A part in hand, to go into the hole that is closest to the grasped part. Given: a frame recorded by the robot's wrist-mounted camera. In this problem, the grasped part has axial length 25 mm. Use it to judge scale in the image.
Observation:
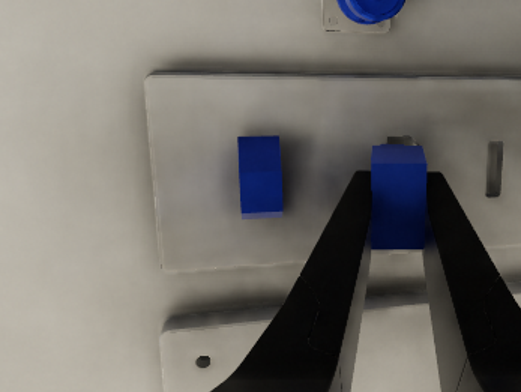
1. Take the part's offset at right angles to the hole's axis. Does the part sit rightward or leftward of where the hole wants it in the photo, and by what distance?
Leftward, 3.0 mm
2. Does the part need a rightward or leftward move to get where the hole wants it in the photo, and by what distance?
Rightward, 3.0 mm
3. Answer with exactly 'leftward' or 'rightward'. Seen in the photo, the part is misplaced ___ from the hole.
leftward
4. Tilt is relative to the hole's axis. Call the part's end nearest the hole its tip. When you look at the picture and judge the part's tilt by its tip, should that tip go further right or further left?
The tip should go further left.
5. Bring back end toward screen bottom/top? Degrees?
Toward screen top, 4.3°
